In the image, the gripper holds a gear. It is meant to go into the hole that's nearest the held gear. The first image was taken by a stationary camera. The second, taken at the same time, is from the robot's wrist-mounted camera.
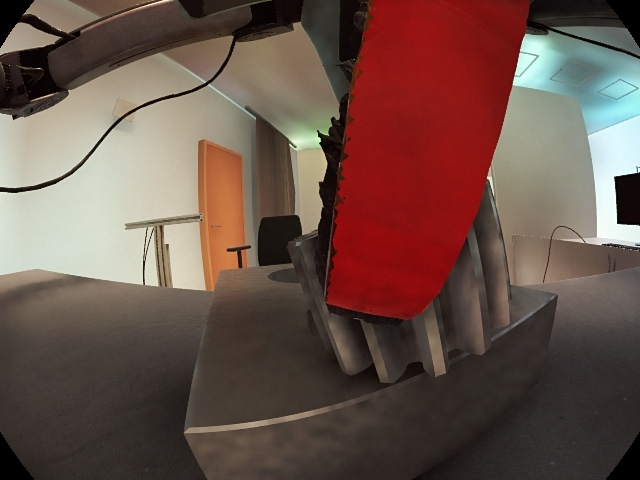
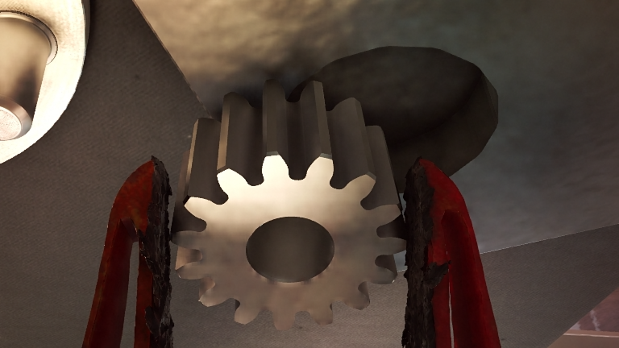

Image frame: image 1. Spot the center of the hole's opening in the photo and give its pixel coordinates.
(380, 313)

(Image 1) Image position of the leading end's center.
(418, 318)

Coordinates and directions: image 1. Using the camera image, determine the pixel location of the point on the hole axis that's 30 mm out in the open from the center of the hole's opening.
(378, 212)

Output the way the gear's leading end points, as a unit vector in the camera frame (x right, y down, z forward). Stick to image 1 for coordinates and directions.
[0.33, 0.94, 0.08]

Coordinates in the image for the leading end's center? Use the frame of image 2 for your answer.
(286, 168)

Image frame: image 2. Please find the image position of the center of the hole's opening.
(386, 130)

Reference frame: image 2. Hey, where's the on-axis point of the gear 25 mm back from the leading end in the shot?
(290, 249)

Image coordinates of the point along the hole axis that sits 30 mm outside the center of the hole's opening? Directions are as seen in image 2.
(408, 253)

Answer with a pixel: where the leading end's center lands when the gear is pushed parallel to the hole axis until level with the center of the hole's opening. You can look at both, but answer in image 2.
(285, 145)

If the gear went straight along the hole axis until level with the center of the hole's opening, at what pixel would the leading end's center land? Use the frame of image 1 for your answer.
(416, 342)

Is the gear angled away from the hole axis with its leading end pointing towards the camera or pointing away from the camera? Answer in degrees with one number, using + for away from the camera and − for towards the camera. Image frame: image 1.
6

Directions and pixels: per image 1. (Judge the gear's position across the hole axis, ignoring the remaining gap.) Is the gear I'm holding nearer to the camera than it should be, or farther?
It's nearer than it should be.

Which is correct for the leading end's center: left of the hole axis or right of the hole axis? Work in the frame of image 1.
right

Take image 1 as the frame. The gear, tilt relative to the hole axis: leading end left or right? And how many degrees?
right, 15 deg

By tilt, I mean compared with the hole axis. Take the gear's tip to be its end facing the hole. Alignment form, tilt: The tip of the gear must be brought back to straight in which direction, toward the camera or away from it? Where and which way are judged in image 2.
The tip must be brought back 16° toward the camera.

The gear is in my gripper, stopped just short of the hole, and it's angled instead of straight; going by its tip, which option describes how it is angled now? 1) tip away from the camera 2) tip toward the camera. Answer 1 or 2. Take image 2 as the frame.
1
